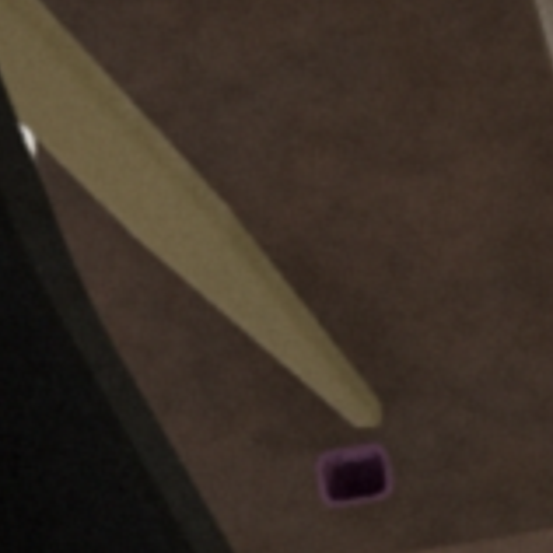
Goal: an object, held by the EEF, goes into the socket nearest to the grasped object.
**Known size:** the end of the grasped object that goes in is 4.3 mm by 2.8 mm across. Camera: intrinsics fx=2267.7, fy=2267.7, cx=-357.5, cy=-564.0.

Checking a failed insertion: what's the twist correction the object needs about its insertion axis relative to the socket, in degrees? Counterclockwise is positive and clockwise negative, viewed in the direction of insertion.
7°
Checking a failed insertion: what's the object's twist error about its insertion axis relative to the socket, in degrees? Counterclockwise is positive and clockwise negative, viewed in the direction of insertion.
-7°
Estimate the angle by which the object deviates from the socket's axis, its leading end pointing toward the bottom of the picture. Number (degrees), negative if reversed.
-1
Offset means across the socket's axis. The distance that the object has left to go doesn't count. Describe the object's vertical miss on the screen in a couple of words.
Too far up
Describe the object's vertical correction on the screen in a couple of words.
Move it down
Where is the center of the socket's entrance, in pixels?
(354, 474)
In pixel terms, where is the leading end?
(367, 413)
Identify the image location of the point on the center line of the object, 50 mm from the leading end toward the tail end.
(140, 178)
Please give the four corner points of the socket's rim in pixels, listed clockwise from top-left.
(319, 457), (380, 446), (389, 493), (327, 503)
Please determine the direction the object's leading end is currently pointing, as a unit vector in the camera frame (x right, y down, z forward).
[0.53, 0.60, 0.60]
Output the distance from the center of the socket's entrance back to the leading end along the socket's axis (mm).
6 mm
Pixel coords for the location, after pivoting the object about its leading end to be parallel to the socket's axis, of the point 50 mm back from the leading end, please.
(135, 166)
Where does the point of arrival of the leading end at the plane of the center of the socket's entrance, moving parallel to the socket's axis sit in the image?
(389, 437)
